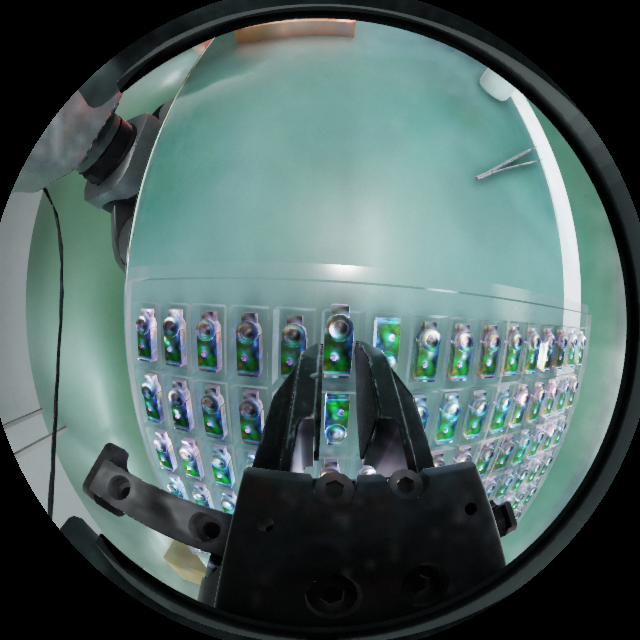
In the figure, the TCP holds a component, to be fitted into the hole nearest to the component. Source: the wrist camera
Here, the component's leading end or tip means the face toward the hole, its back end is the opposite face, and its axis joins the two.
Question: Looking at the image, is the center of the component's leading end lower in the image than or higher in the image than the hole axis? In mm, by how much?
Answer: higher, 7 mm
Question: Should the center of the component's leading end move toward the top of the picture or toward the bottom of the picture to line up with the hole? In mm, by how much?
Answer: down, 7 mm
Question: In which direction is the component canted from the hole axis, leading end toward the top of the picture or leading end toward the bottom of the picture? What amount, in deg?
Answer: up, 5°
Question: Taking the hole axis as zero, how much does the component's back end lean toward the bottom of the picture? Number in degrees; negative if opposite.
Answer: 5
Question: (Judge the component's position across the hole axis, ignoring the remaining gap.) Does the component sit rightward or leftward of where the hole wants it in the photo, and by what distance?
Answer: Leftward, 2 mm
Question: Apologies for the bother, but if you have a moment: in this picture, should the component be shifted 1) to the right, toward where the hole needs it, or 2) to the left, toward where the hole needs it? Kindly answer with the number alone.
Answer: 1
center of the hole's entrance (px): [341, 350]
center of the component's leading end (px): [338, 338]
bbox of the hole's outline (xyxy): [318, 308, 366, 390]
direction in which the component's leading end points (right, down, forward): [0.02, -0.15, 0.99]
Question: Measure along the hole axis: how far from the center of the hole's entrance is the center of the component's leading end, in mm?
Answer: Hard to tell when looking along the axis: about 0 to 10 mm. A side view would settle it.
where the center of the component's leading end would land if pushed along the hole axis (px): [337, 337]
